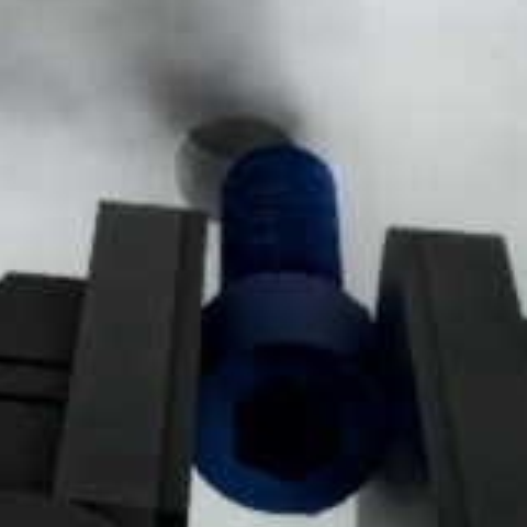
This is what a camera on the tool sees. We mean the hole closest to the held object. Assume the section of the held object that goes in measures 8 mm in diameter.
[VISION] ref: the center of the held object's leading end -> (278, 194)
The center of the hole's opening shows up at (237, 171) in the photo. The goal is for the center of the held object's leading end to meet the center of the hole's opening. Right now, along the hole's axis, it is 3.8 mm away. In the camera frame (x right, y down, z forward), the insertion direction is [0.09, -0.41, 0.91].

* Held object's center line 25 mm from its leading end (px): (284, 400)
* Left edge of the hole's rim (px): (174, 171)
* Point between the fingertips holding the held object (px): (286, 412)
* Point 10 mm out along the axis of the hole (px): (237, 246)
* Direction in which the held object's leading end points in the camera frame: [0.08, -0.40, 0.91]
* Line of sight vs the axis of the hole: 30 deg
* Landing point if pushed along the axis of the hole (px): (277, 167)
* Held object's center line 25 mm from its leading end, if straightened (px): (281, 407)
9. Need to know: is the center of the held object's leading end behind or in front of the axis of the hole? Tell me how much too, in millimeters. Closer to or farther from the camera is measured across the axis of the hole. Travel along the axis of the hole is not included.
In front, 0.4 mm
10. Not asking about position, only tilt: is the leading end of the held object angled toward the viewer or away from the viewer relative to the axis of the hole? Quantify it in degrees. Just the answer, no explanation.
Away, 1 deg
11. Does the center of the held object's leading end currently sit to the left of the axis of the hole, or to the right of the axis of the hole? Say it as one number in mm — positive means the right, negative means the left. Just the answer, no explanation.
2.8
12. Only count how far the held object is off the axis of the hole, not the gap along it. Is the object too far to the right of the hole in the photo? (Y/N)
Y
